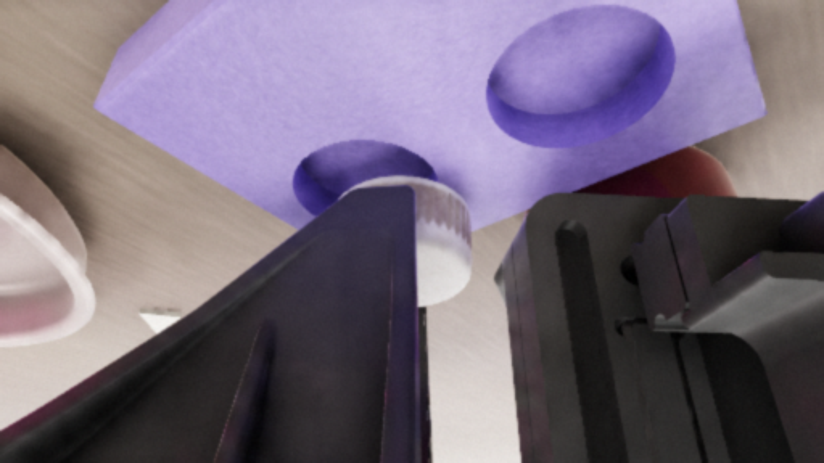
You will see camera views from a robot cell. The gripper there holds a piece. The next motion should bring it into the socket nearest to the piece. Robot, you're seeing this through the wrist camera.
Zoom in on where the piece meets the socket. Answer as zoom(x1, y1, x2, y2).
zoom(260, 10, 610, 360)
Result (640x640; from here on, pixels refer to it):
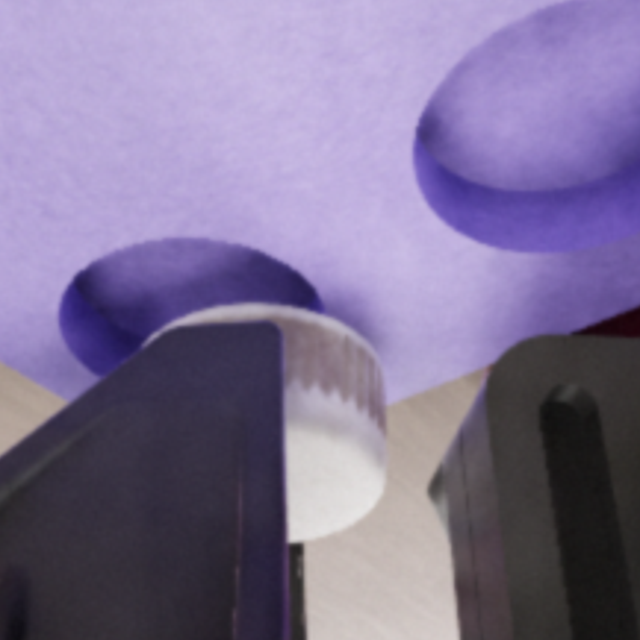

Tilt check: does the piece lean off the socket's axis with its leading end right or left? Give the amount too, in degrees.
Right, 1 deg

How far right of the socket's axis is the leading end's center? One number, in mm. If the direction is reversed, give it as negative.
7.7

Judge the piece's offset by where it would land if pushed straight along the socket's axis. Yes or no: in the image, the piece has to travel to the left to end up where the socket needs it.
Yes

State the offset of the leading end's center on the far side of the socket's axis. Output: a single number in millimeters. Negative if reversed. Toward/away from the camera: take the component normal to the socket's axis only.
7.0

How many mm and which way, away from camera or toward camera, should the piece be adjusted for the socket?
7.0 mm toward the camera.

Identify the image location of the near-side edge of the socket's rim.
x=191, y=238

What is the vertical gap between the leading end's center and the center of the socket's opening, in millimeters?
2.3 mm

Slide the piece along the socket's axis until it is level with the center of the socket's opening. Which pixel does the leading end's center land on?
x=258, y=366

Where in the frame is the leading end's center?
x=258, y=382

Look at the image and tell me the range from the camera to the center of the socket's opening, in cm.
11.6 cm

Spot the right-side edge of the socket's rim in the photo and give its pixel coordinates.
x=327, y=333

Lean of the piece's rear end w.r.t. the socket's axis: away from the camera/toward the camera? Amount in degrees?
0 deg

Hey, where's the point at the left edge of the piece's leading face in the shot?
x=132, y=377

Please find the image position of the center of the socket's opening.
x=194, y=330

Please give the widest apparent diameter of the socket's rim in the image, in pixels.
269 px

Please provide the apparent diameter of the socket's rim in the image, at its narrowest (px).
164 px

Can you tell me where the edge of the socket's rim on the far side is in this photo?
x=196, y=403

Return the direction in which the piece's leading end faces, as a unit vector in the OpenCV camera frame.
[0.01, -0.83, 0.56]
